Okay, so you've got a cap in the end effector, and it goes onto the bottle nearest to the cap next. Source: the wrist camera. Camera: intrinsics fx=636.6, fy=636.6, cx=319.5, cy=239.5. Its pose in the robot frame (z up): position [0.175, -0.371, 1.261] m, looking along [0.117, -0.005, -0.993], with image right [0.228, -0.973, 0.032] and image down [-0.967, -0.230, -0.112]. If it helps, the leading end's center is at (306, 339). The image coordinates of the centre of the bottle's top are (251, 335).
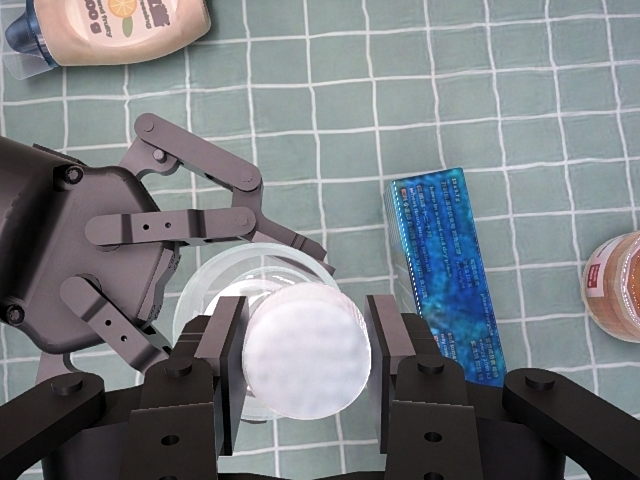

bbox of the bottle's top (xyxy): [201, 285, 302, 387]
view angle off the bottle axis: 5 degrees
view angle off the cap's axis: 23 degrees
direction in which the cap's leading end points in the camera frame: [-0.02, -0.24, 0.97]
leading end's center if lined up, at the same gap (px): (249, 336)
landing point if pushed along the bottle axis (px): (306, 338)
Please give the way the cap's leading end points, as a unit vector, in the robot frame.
[0.34, 0.07, -0.94]
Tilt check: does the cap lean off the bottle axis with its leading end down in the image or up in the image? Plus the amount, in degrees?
20 degrees up
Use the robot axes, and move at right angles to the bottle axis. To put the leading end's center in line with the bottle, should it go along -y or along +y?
+y
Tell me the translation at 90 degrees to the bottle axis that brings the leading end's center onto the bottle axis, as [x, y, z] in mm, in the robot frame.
[-2.5, 13.9, 0.0]
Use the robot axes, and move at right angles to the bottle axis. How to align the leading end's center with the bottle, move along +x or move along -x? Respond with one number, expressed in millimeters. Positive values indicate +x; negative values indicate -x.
-2.5
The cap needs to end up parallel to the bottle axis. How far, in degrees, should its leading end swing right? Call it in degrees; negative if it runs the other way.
0
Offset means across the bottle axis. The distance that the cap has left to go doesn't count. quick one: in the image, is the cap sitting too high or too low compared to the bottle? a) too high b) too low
b
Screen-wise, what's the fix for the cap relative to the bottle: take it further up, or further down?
Take it further up on the screen.
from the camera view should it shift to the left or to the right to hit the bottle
to the left
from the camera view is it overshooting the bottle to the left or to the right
to the right
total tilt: 20 degrees
